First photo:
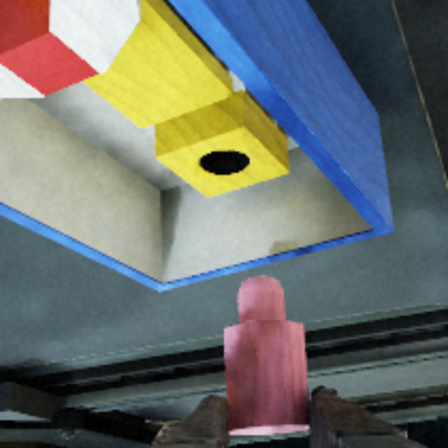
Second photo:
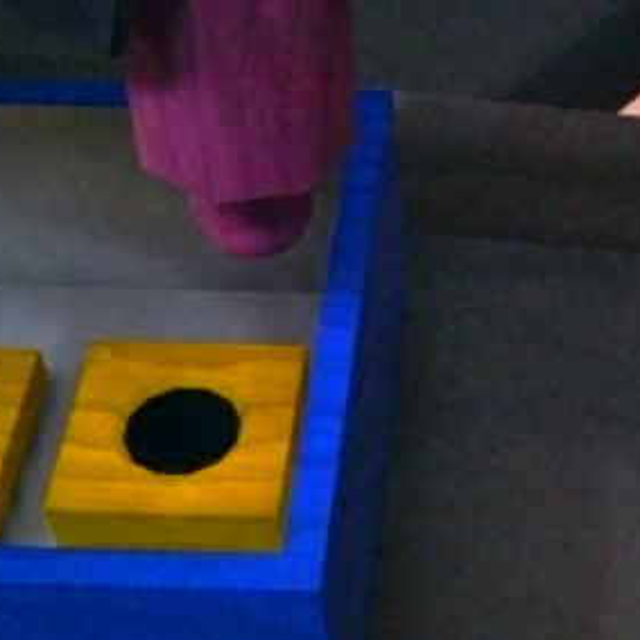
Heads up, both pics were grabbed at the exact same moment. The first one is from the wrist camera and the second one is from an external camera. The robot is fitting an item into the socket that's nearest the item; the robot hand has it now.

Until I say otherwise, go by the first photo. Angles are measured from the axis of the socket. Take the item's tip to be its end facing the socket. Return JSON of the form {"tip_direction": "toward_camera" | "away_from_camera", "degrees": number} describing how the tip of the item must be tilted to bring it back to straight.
{"tip_direction": "away_from_camera", "degrees": 3}
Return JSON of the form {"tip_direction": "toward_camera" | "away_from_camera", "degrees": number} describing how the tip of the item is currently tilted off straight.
{"tip_direction": "toward_camera", "degrees": 3}
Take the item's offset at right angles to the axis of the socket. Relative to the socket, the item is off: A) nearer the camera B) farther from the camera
B
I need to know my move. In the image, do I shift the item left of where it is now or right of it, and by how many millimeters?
Left of it, 6.0 mm
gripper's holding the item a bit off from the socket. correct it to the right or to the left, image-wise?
to the left
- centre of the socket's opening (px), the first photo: (224, 166)
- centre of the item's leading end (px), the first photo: (259, 281)
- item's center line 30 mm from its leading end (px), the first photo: (268, 416)
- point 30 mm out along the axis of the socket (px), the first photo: (232, 293)
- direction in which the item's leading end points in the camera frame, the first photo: [-0.07, -0.97, 0.25]
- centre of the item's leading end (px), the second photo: (256, 228)
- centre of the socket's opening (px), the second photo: (180, 423)
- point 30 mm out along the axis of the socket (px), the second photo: (120, 186)
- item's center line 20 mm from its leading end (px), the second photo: (234, 38)
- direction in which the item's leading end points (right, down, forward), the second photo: [-0.06, 0.61, 0.79]
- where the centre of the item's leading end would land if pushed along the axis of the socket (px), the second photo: (288, 414)
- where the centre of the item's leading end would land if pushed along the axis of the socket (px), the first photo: (252, 183)
